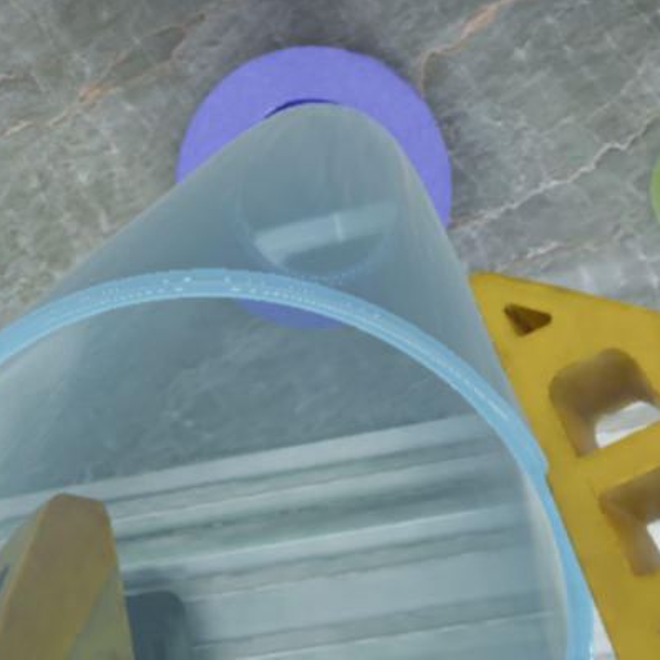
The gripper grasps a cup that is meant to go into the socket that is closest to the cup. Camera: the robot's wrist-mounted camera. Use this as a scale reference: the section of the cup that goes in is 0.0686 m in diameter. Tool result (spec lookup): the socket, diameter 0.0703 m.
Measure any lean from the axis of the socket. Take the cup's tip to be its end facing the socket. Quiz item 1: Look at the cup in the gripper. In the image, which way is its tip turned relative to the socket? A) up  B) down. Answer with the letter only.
A
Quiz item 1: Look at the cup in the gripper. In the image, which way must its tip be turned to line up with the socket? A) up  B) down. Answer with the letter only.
B
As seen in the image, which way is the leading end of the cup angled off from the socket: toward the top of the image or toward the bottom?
top
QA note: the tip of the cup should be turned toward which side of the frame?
Right
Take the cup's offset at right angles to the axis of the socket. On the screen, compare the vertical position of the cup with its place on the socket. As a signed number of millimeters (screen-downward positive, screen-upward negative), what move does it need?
+5 mm
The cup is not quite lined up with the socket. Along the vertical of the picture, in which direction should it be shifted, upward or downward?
Downward
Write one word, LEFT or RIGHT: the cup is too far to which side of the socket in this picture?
RIGHT
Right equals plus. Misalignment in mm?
10 mm
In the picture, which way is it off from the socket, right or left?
right
